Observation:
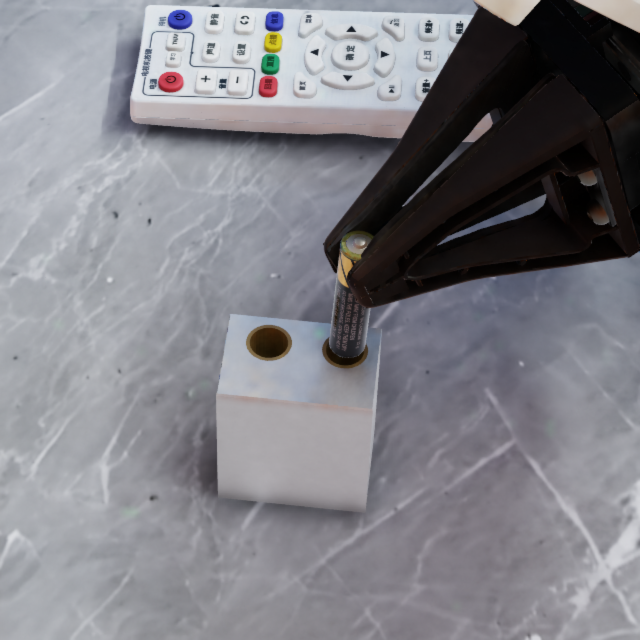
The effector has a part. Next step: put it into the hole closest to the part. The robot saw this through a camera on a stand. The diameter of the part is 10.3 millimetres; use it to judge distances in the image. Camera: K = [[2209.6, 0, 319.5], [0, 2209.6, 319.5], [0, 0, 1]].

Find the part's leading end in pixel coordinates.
(346, 345)

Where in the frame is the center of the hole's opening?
(345, 350)

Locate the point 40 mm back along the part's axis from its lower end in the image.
(358, 251)

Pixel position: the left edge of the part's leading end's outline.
(328, 343)

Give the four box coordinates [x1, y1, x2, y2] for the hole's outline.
[325, 335, 364, 365]

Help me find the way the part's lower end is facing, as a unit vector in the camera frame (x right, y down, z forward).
[-0.07, 0.64, 0.77]

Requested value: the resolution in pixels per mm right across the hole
3.5

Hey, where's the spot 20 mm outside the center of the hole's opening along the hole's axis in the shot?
(347, 305)

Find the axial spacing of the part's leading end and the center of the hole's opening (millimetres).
2.4 mm

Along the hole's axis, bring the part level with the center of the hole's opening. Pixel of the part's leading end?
(346, 350)

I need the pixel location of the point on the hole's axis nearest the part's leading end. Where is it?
(345, 344)

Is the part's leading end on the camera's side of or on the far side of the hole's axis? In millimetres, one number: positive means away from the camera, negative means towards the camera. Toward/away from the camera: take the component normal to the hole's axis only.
-0.1

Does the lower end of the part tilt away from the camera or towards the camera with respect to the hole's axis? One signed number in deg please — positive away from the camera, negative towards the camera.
-1

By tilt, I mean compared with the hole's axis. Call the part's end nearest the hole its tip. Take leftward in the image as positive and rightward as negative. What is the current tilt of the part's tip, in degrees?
3°

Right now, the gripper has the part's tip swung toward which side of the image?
Left

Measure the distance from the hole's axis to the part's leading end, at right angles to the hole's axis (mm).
0.5 mm
